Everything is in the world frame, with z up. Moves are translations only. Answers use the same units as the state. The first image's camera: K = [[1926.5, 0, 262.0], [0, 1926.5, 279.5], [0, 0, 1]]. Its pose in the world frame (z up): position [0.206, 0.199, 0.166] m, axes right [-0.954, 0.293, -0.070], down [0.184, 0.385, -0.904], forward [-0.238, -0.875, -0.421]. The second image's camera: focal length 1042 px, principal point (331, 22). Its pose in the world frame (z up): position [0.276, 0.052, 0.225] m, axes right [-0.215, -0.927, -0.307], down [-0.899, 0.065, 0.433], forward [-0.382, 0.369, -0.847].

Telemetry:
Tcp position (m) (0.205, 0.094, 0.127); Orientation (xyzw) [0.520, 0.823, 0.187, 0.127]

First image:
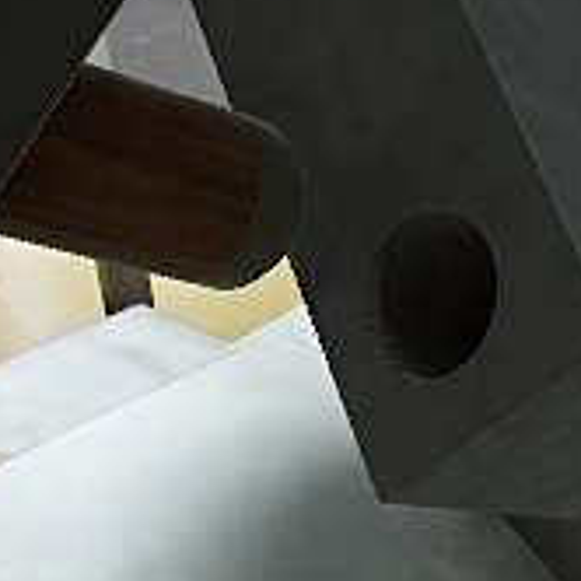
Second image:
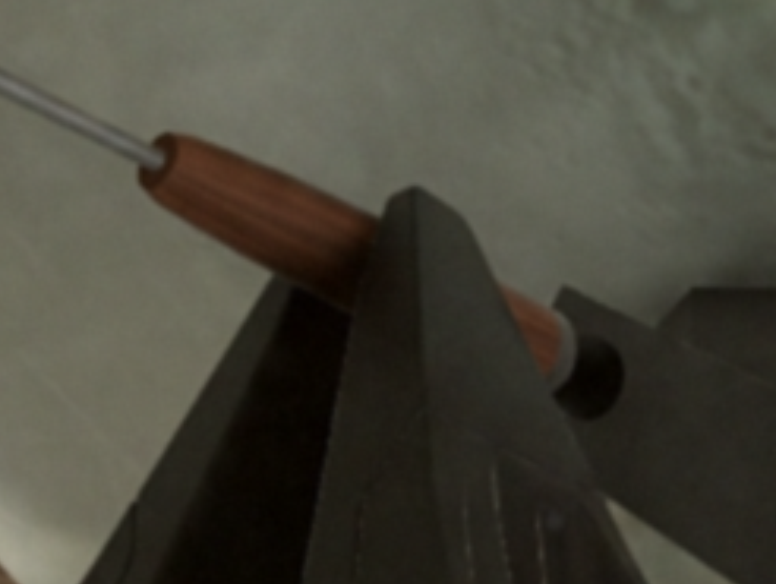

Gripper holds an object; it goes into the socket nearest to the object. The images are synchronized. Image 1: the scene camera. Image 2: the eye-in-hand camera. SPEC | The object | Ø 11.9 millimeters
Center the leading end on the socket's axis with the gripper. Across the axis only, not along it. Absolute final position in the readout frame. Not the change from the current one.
(0.205, 0.097, 0.124)
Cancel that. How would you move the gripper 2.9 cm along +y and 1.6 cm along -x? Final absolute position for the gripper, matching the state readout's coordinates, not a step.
(0.189, 0.123, 0.127)
